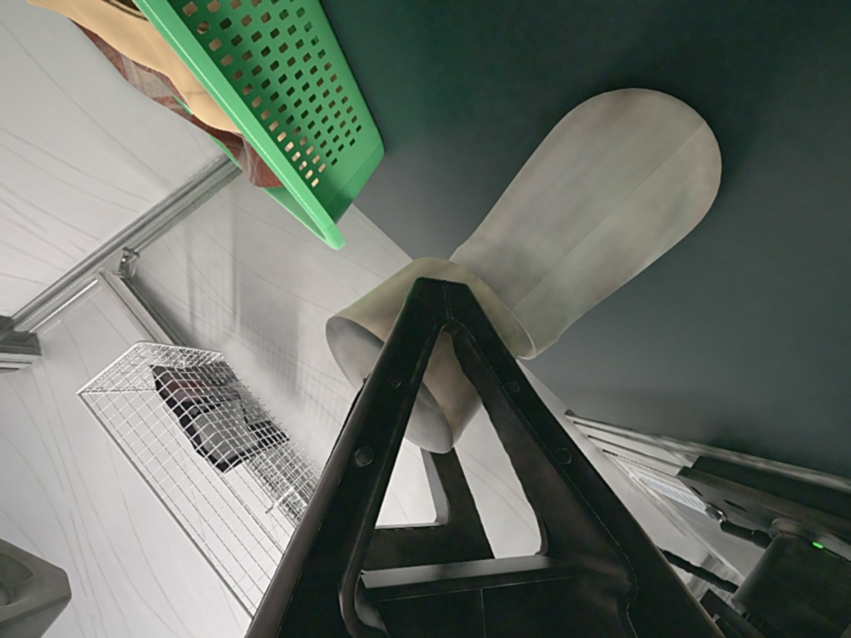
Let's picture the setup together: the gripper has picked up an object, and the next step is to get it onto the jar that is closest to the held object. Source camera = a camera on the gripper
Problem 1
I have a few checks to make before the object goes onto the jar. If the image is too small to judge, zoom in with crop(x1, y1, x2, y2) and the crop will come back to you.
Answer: crop(350, 120, 630, 400)
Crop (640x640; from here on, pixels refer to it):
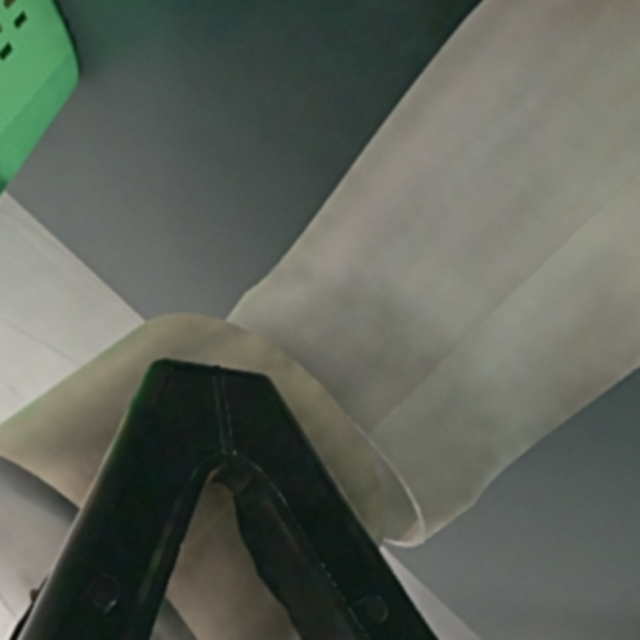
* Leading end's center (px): [234, 461]
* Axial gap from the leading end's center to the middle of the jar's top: 11.3 mm
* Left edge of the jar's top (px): [204, 347]
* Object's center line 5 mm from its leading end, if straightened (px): [211, 484]
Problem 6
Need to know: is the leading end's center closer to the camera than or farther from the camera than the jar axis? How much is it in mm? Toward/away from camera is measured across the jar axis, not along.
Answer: Closer, 5.6 mm
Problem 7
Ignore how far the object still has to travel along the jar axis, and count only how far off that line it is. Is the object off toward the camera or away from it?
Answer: toward
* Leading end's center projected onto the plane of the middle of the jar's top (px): [285, 410]
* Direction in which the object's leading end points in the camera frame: [0.64, -0.57, 0.51]
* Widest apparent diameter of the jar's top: 295 px
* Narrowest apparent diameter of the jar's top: 85 px
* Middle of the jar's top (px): [306, 445]
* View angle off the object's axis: 56°
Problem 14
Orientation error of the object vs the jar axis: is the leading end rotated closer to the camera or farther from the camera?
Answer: Farther
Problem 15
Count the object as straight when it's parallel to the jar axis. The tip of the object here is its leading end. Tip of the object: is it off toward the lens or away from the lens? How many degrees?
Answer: Away from the lens, 23°
